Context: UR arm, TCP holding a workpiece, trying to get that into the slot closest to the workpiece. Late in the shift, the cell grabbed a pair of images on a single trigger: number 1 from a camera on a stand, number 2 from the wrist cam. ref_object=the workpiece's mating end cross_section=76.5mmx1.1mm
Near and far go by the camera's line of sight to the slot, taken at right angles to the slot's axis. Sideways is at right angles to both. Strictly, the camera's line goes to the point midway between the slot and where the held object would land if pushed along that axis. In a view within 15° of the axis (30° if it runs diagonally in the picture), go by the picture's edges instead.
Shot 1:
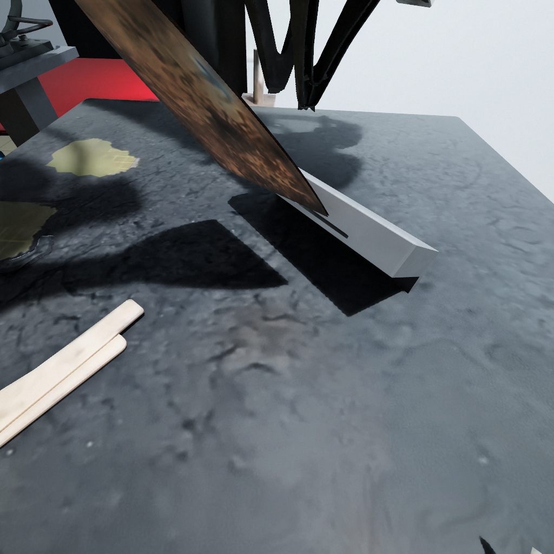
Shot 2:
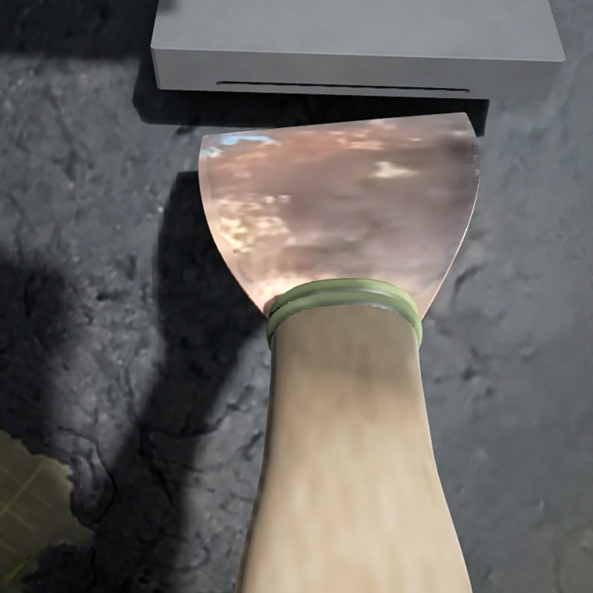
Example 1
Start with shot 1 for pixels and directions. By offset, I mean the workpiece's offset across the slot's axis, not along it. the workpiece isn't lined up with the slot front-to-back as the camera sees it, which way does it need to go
forward, toward the camera
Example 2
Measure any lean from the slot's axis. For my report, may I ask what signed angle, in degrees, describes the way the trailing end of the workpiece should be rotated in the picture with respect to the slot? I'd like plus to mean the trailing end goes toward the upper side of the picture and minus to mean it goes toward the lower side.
-21.7°
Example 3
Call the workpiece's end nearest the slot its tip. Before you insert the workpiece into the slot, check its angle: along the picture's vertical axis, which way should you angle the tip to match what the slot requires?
Up
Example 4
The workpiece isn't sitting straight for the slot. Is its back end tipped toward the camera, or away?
Toward
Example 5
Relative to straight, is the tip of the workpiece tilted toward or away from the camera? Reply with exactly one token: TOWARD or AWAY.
AWAY
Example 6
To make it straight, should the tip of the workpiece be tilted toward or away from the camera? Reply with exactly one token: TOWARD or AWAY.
TOWARD
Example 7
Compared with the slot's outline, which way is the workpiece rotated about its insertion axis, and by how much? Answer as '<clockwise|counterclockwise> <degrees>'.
counterclockwise 8.2
